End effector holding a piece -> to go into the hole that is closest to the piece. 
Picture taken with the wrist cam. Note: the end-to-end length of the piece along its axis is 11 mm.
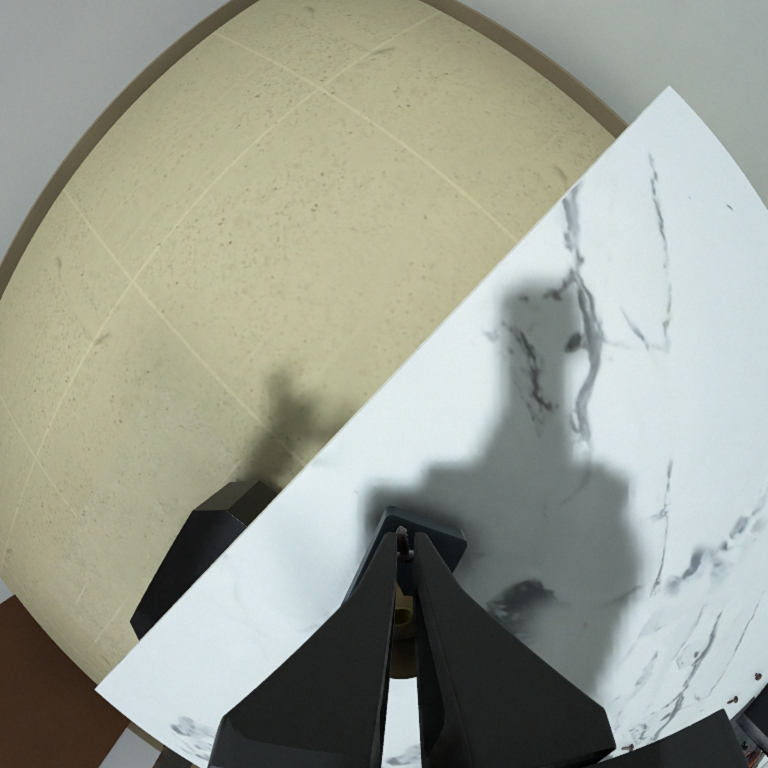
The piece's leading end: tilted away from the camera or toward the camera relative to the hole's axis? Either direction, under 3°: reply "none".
Toward
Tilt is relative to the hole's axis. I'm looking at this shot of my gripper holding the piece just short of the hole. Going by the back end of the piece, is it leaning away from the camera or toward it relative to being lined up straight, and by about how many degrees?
Away from the camera, 6°
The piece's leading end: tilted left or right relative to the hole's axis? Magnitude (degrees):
Right, 1°
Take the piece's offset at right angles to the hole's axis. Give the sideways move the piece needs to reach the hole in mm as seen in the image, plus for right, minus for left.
-4.4 mm
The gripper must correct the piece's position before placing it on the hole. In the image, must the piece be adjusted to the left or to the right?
To the left
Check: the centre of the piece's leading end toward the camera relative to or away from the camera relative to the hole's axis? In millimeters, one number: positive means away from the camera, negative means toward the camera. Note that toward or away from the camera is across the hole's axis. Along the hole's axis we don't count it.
4.1
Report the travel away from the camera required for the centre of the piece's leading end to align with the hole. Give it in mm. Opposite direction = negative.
-4.1
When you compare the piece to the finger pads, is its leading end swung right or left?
Right
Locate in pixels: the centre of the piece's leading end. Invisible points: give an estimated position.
(405,561)
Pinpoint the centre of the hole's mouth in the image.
(398,616)
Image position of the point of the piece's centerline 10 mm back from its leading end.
(401,530)
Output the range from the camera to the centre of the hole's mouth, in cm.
12.1 cm
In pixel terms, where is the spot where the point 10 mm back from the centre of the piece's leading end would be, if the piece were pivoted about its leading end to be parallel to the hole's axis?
(401,531)
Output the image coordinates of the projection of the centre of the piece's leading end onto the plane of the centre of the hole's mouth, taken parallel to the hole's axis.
(411,606)
